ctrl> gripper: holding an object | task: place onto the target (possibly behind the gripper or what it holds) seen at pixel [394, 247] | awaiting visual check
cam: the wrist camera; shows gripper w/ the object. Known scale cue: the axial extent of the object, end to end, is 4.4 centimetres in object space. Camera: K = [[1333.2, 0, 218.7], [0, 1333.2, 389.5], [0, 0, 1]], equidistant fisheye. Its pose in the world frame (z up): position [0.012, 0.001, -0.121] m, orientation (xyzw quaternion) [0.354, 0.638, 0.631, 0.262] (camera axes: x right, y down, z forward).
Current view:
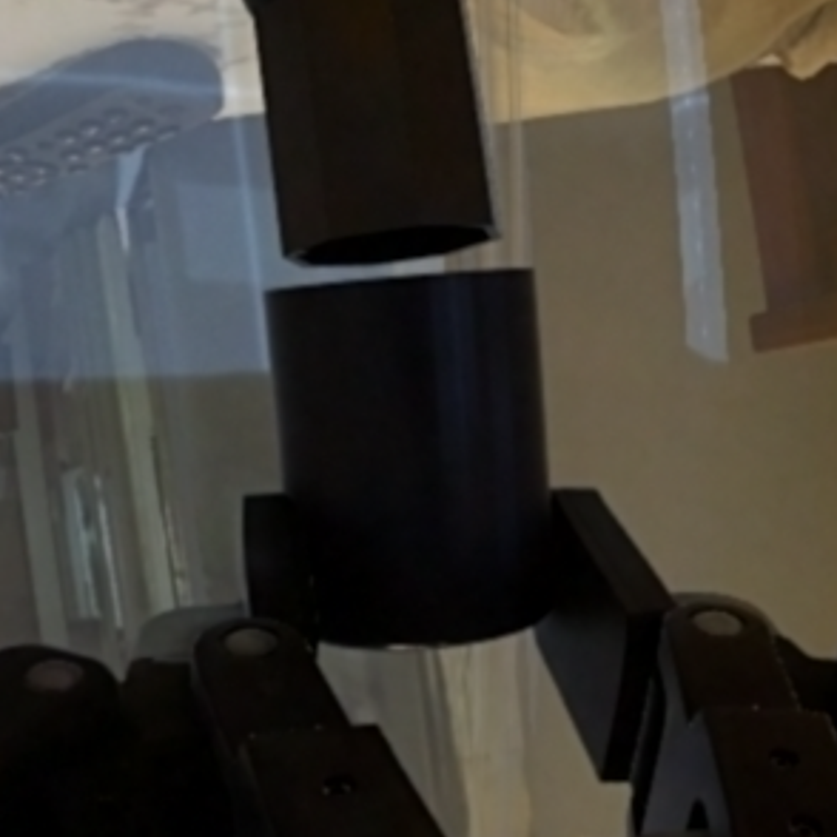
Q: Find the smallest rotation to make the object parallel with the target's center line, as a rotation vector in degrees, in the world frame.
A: [3, -6, 0]
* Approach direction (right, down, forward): [-0.11, -0.99, 0.07]
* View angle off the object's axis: 89°
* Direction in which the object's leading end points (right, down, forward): [-0.09, -1.00, -0.05]
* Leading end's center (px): (398, 279)
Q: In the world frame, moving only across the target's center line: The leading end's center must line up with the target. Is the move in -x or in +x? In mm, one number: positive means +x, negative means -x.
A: 0.6
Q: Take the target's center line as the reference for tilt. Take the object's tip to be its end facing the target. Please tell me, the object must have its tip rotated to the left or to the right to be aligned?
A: To the left.
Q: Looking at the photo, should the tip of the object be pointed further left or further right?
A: It should be pointed further left.
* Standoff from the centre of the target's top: 4.2 mm
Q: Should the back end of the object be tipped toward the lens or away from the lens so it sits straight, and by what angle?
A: Toward the lens, 6°
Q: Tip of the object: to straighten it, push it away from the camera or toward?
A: Away
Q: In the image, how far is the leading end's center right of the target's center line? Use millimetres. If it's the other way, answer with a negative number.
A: 0.0
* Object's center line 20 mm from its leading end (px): (411, 437)
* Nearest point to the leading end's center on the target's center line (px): (398, 280)
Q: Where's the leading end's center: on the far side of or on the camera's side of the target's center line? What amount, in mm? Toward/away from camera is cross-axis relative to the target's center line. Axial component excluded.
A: Hard to tell from this view: somewhere between 6.0 mm to the camera's side and 4.0 mm to the far side. A closer look or another angle would help.
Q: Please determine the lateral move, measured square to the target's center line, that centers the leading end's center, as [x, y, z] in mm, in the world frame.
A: [0.6, 0.7, 0.0]
